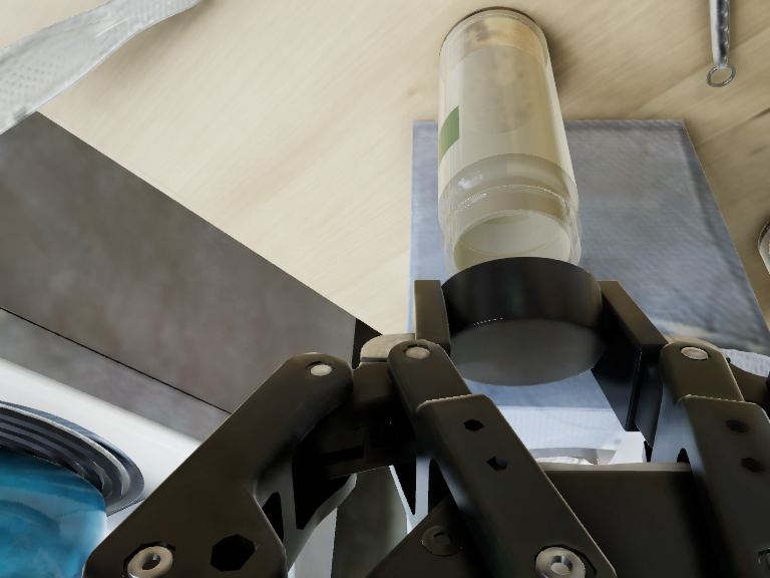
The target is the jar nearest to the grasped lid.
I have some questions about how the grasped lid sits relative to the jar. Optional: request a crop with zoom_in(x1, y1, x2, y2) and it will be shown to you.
zoom_in(390, 90, 670, 370)
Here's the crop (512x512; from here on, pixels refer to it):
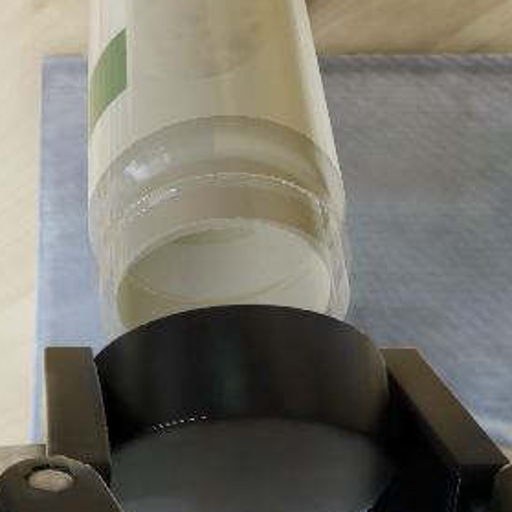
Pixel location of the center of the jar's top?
(222, 308)
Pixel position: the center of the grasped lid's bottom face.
(231, 383)
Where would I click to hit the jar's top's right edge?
(350, 294)
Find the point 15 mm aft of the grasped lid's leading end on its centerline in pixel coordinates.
(238, 481)
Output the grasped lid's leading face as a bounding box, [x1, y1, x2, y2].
[84, 302, 385, 448]
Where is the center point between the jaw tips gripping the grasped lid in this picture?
(219, 406)
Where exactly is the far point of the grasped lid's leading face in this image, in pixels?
(238, 448)
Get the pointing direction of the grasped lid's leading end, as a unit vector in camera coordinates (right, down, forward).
[0.04, -0.86, 0.51]
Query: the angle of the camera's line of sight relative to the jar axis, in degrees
48°
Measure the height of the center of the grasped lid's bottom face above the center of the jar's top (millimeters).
14.5 mm
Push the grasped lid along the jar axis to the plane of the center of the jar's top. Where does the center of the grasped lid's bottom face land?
(223, 307)
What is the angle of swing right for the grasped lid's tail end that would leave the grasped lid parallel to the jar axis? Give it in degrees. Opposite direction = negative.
1
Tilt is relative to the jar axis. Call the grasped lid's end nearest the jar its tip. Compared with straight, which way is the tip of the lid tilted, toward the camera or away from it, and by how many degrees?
Toward the camera, 10°
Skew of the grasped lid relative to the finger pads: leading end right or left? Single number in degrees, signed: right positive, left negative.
2
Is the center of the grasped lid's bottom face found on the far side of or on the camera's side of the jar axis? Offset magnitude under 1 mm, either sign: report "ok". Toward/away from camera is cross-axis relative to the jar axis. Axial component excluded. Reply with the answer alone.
ok
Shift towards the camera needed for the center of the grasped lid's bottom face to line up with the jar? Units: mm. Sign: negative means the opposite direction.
0.0
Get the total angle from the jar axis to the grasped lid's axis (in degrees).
10°
